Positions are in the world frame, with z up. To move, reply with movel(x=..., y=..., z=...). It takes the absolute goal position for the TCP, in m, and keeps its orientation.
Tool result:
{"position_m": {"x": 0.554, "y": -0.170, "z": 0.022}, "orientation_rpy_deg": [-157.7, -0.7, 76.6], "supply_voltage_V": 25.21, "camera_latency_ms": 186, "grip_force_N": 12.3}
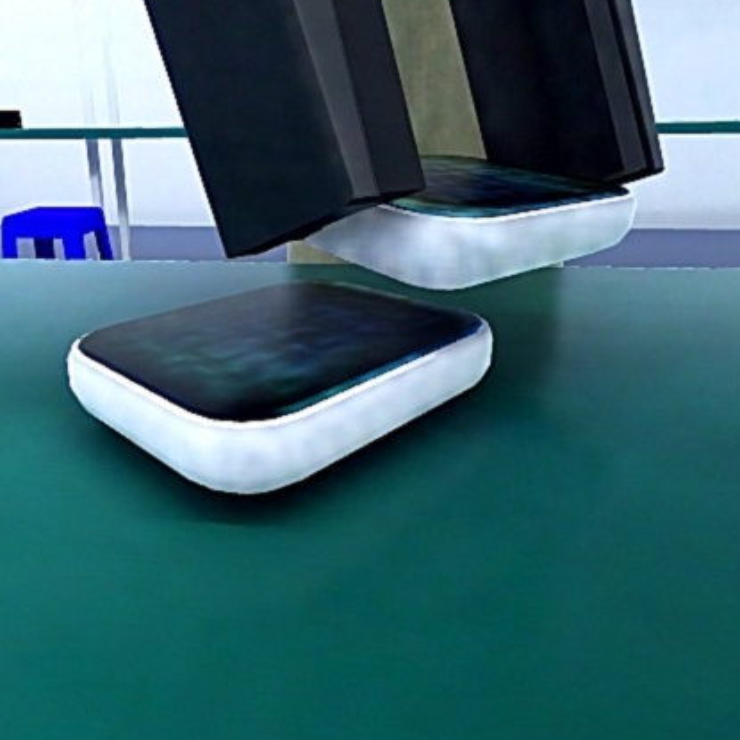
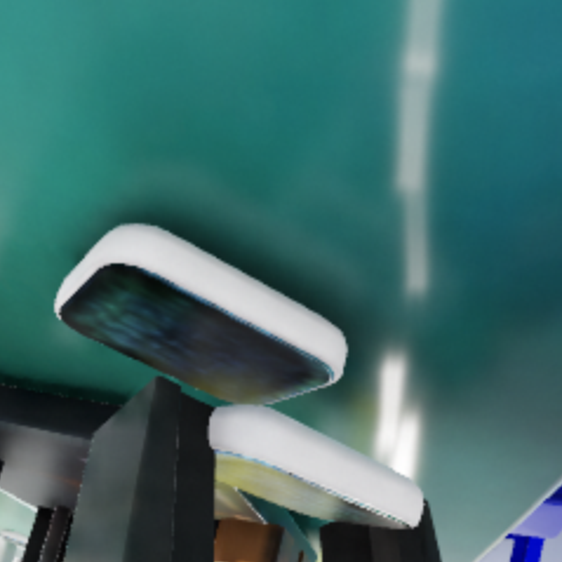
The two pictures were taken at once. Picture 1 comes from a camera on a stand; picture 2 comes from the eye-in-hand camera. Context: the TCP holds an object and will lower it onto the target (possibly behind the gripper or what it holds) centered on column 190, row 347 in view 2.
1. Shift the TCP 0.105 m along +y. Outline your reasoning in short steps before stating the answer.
Now at {"x": 0.554, "y": -0.170, "z": 0.022}
Move by {"x": 0.000, "y": 0.105, "z": 0.000}
x: 0.554 + 0.000 = 0.554
y: -0.170 + 0.105 = -0.065
z: 0.022 + 0.000 = 0.022
=> movel(x=0.554, y=-0.065, z=0.022)
